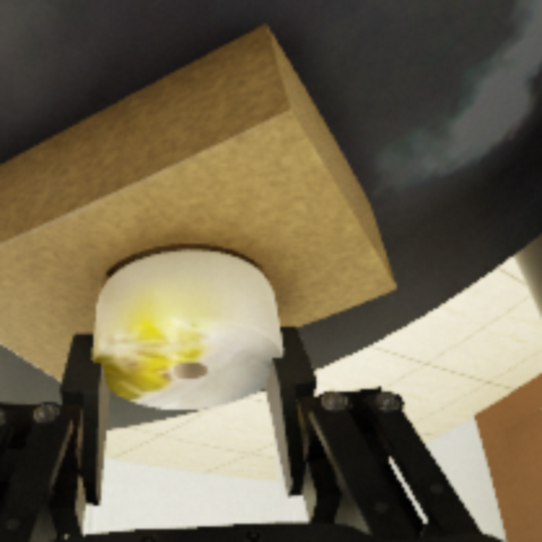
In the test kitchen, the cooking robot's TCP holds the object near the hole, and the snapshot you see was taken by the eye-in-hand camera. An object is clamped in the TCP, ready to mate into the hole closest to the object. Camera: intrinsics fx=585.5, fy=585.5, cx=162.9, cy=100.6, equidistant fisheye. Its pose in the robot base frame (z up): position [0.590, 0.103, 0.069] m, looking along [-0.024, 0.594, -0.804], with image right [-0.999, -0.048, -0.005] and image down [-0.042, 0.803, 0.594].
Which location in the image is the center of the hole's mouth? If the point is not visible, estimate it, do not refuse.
(184, 297)
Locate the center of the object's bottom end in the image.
(186, 304)
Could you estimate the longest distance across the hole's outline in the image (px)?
172
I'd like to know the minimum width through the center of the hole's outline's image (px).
95
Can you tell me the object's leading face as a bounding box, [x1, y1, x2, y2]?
[98, 249, 273, 349]
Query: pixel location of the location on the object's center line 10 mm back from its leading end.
(187, 340)
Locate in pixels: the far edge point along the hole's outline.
(185, 339)
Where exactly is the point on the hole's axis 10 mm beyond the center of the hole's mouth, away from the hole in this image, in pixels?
(185, 331)
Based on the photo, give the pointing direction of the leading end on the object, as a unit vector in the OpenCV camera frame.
[-0.01, -0.56, 0.83]
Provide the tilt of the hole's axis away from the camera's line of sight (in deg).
56
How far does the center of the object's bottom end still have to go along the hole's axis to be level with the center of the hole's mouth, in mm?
4.5 mm
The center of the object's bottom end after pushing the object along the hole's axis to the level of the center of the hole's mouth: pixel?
(185, 289)
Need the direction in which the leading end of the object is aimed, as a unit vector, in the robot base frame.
[0.01, 0.04, -1.00]
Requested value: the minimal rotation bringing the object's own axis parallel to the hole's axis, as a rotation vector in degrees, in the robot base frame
[-2, 1, 0]
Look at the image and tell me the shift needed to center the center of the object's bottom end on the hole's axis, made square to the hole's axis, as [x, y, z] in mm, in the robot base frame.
[0.0, 3.3, 0.0]
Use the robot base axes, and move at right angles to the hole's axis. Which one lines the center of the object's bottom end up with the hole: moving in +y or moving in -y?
+y
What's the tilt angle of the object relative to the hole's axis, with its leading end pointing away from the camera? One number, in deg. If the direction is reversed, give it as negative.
2
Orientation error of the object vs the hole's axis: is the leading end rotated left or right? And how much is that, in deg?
1° left
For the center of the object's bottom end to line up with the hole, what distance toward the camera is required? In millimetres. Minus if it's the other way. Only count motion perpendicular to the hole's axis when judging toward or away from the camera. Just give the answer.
-3.3
